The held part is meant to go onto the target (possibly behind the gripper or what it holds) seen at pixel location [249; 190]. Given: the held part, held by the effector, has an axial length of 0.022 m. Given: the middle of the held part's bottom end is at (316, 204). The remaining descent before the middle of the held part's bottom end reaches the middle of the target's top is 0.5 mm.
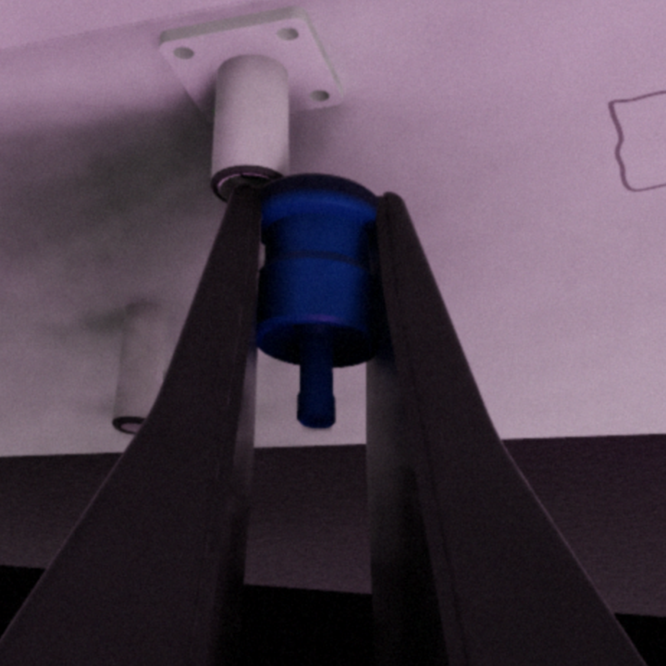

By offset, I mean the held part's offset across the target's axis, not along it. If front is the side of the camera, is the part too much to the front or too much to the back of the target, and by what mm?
Too much to the back, 2 mm.
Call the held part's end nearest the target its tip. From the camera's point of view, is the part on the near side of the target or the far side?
The far side.
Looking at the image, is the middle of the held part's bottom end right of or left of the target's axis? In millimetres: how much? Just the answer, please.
right, 7 mm
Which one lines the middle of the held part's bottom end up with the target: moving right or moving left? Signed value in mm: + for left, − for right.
7
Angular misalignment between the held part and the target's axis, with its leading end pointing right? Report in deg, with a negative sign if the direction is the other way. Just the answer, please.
2
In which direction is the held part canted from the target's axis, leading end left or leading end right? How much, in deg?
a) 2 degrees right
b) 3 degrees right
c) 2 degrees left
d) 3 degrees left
a
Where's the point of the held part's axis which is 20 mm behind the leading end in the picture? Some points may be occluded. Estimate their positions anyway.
(316, 404)
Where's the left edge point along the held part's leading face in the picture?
(252, 200)
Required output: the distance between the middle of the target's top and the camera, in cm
10.6 cm
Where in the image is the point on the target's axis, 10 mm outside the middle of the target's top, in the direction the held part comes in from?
(247, 282)
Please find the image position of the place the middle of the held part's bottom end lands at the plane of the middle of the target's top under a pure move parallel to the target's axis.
(316, 199)
